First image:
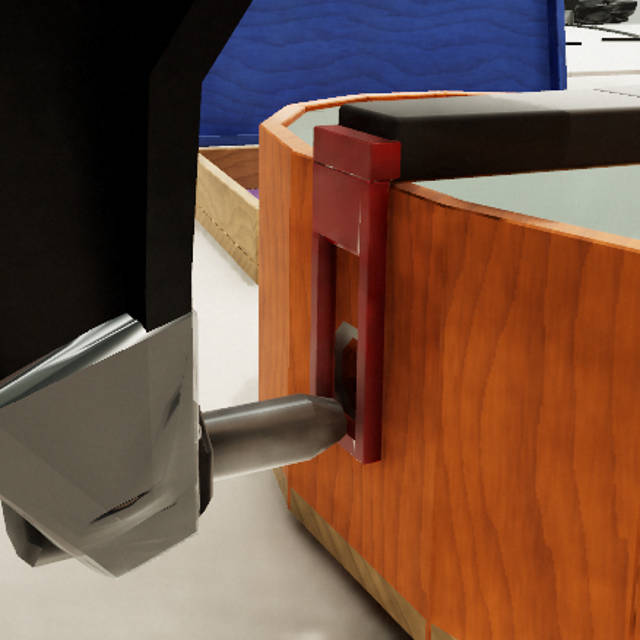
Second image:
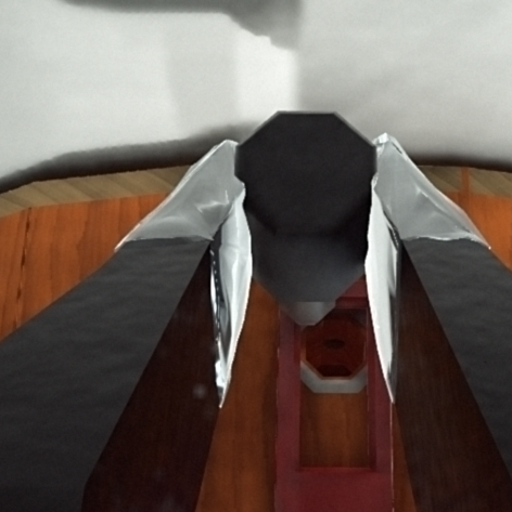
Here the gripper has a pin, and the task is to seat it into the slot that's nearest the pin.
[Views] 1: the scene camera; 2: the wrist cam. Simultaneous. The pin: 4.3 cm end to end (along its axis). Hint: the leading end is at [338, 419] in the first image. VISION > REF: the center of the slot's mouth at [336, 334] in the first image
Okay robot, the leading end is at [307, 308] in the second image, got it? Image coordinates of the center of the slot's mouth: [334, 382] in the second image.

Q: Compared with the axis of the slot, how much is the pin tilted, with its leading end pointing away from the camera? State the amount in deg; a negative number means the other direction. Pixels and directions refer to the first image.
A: 1
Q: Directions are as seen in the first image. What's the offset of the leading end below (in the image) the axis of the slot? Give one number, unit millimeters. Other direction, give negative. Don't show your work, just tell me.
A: 11.1
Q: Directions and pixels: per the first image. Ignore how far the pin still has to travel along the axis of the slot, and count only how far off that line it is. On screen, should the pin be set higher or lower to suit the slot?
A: higher
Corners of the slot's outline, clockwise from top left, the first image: [320, 238], [356, 256], [353, 432], [318, 405]
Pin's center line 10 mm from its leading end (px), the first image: [270, 433]
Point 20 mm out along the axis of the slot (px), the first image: [198, 358]
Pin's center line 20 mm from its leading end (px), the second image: [306, 249]
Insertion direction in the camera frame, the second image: [-0.05, 0.53, 0.84]
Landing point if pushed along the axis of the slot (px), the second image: [306, 314]
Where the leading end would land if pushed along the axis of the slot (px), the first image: [350, 416]
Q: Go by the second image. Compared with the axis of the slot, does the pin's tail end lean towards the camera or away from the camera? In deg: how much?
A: 1 degree towards
